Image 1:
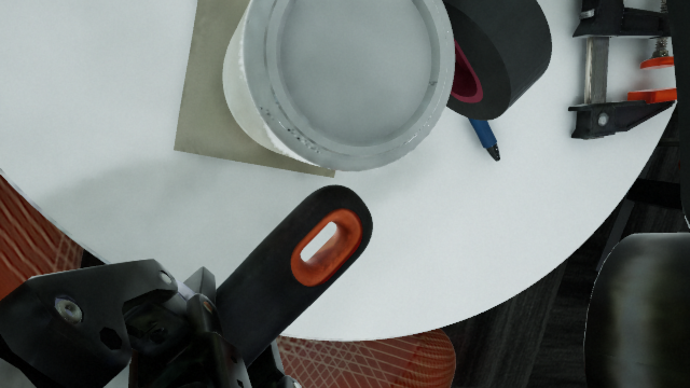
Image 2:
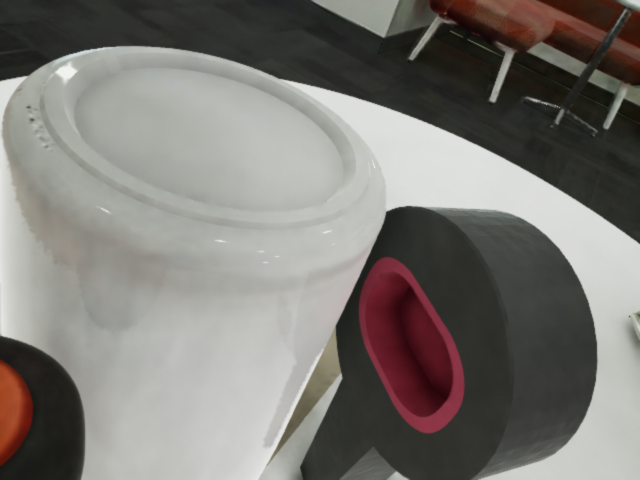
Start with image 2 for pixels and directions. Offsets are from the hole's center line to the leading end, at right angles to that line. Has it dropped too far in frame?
Yes
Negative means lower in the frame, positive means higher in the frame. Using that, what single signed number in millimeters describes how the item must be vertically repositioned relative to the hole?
+10.8 mm
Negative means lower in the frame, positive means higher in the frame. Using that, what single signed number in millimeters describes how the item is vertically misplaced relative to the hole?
-10.8 mm
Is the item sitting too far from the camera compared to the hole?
No
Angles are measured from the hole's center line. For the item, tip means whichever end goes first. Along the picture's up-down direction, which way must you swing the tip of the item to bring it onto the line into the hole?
Upward
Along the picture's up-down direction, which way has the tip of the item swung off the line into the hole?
Downward
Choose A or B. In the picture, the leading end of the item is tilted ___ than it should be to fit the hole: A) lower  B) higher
A
